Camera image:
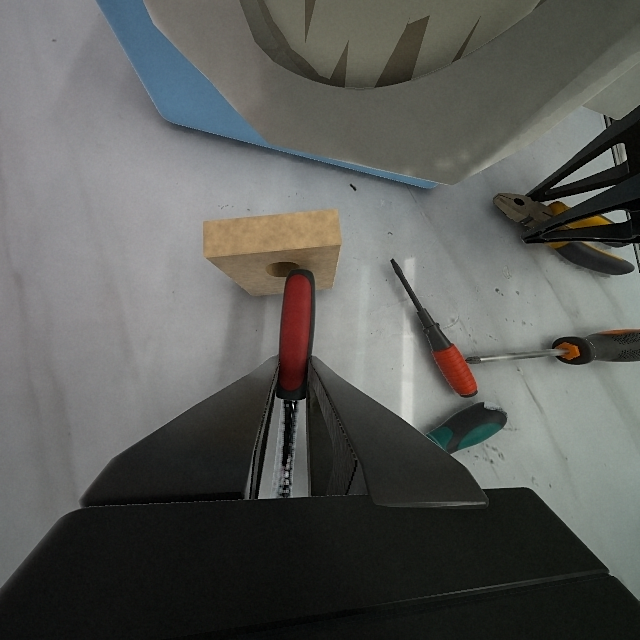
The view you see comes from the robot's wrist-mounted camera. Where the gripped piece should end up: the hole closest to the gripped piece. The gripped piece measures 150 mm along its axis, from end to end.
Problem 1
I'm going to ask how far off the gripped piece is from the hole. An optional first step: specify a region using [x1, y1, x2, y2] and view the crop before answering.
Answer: [240, 200, 400, 360]
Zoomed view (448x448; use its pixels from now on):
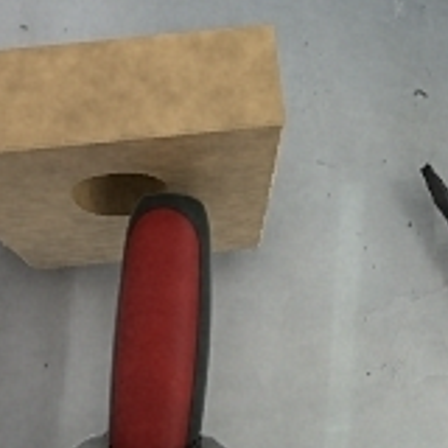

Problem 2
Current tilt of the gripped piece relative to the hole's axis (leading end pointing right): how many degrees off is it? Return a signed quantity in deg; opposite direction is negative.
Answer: 10.3

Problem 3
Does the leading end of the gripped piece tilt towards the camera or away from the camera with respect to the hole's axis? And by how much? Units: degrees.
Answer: 0.0°

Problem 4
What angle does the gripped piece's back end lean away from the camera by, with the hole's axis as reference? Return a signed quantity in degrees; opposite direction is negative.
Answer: 0.0
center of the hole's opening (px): (122, 196)
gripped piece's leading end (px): (173, 198)
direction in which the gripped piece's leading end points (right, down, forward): [0.08, -0.98, 0.17]

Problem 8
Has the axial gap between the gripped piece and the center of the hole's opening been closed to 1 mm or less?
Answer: yes
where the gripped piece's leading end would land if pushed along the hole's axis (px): (172, 193)
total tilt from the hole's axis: 10.3°
